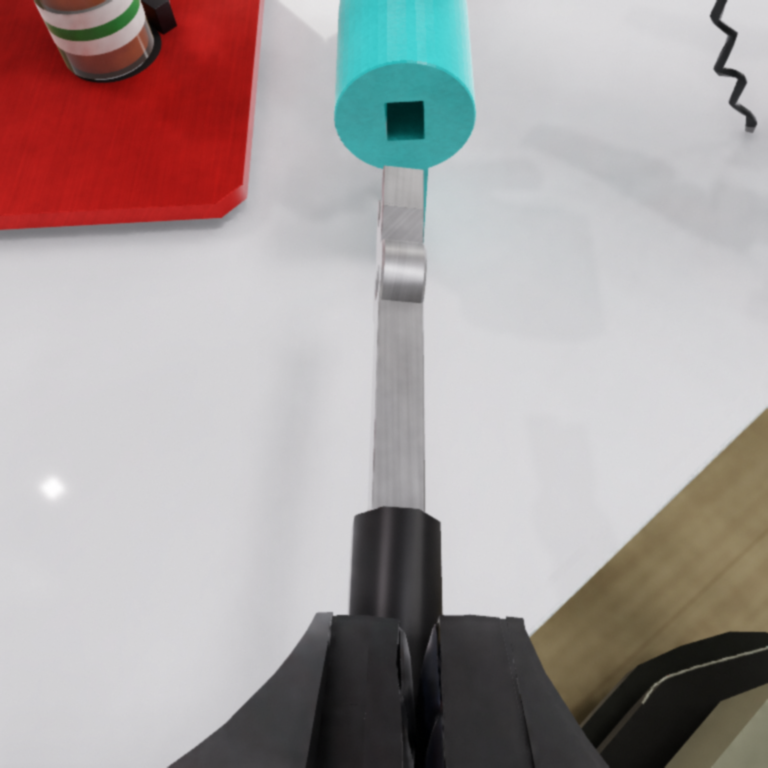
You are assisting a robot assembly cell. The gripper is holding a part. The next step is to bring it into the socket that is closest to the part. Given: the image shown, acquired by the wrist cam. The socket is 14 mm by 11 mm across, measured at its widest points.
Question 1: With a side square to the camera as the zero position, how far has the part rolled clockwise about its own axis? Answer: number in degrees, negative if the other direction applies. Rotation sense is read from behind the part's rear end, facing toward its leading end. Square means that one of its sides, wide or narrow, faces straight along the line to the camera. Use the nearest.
7

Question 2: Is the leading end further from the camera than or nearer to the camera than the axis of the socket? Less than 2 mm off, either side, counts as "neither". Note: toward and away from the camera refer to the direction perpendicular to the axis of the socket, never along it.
Nearer

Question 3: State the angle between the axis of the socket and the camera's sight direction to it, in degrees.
43

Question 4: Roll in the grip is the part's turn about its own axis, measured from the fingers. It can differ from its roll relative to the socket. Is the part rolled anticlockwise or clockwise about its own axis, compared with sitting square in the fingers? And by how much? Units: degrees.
7° clockwise

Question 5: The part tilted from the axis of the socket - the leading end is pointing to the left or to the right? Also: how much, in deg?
1° right

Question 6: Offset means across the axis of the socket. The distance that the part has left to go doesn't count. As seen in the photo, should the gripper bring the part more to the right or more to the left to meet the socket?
It should bring it more to the right.

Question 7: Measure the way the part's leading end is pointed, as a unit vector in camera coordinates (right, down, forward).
[0.02, -0.82, 0.57]

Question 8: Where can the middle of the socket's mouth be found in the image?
(404,121)

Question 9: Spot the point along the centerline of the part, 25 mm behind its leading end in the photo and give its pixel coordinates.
(399,258)

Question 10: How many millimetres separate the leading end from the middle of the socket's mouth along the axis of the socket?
33 mm

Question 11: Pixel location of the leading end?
(400,186)

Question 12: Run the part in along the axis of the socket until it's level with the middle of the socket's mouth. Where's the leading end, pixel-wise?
(398,97)

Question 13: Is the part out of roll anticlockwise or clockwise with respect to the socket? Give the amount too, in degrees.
10° clockwise

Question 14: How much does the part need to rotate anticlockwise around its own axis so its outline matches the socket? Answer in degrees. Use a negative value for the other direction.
10
